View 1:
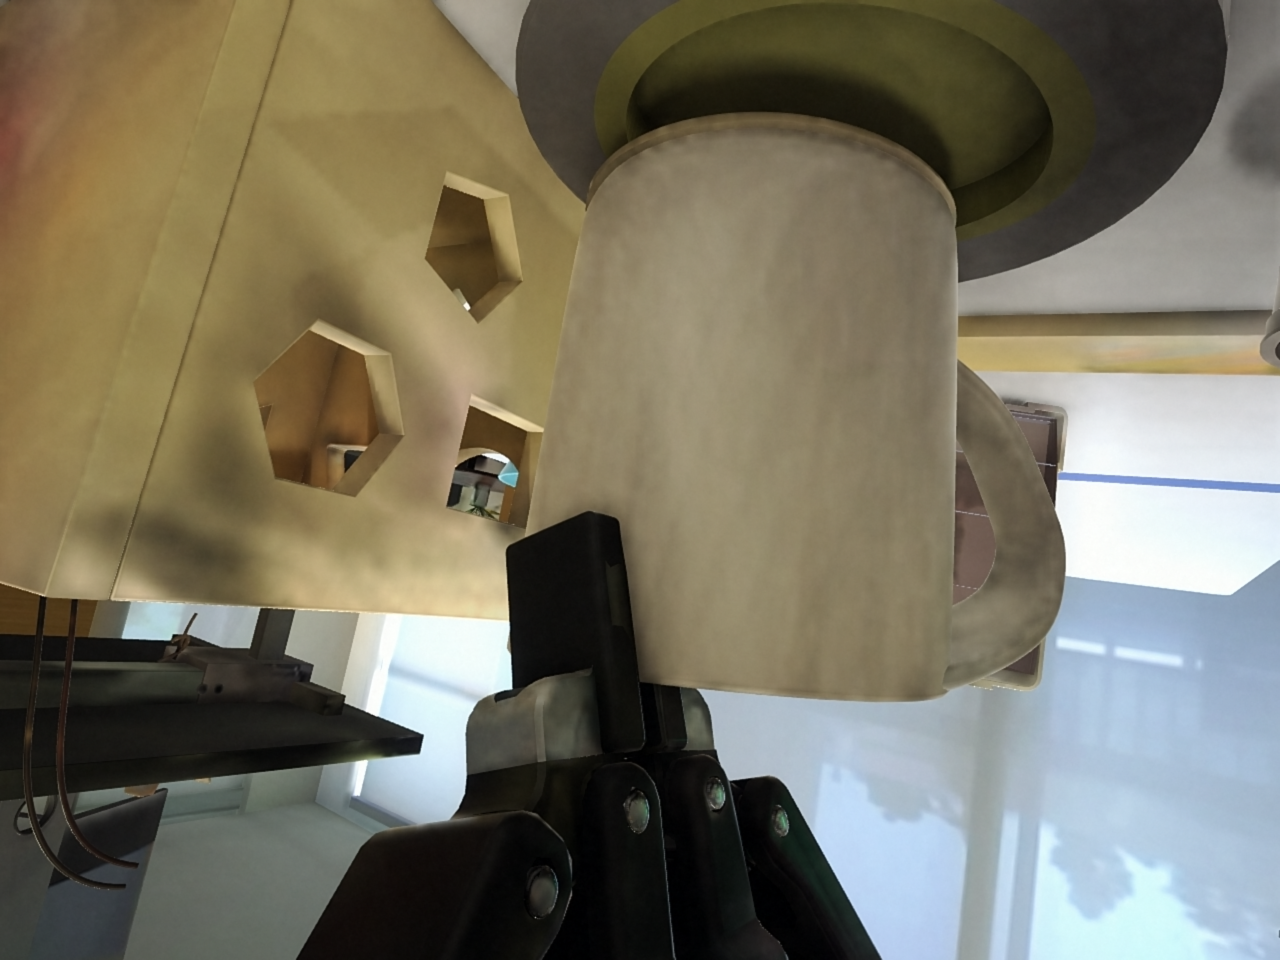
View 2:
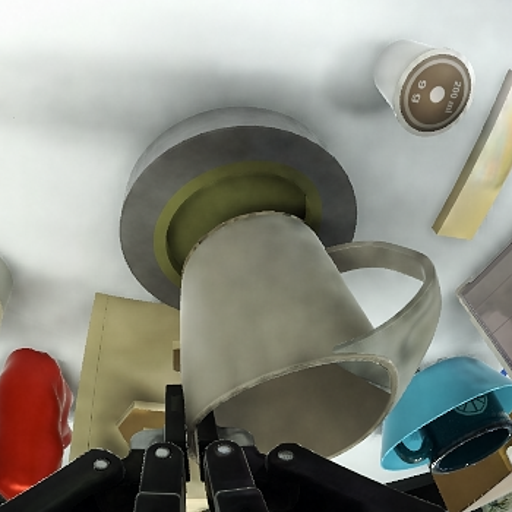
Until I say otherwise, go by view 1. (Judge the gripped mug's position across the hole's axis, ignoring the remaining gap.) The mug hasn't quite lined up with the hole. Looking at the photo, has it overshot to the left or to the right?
It has overshot to the left.

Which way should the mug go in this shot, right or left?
It should go right.

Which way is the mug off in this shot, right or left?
It's off to the left.

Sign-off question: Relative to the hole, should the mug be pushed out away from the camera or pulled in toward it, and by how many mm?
In toward the camera, 14.9 mm

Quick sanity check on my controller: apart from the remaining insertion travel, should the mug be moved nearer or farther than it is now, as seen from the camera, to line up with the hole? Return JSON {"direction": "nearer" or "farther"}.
{"direction": "nearer"}

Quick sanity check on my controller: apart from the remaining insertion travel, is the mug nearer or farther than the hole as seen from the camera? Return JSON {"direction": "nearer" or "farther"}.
{"direction": "farther"}

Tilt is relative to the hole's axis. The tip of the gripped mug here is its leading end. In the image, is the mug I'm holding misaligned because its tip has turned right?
No

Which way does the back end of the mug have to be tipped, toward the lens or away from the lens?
Away from the lens

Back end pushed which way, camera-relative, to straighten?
Away from the camera.

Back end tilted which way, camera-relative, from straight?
Toward the camera.
